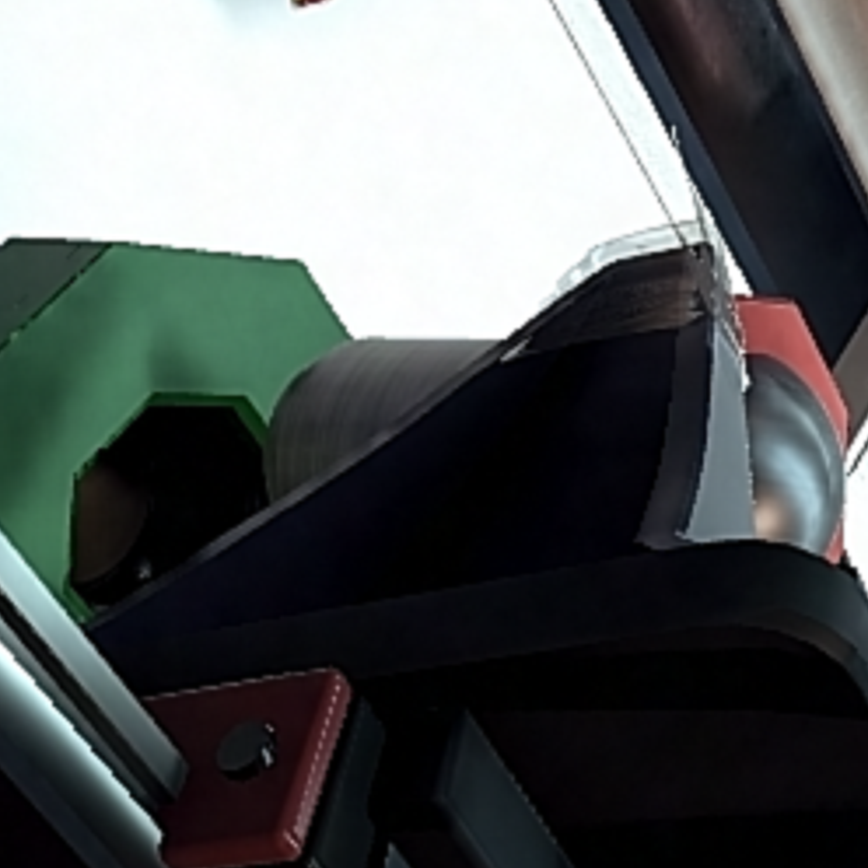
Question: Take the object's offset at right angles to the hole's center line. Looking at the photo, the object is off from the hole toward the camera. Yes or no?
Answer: No
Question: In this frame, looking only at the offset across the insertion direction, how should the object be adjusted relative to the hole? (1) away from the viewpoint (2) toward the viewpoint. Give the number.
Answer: 2
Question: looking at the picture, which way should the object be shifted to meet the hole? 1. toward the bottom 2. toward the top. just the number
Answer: 1
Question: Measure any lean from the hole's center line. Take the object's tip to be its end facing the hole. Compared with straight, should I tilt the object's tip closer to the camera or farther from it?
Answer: Farther from the camera.
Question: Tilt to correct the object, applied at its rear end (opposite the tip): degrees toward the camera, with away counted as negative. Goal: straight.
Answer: 2°
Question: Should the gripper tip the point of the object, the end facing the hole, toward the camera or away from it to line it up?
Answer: Away from it
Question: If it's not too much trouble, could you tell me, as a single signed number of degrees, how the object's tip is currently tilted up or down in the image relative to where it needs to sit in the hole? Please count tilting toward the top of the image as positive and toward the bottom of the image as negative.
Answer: -4°
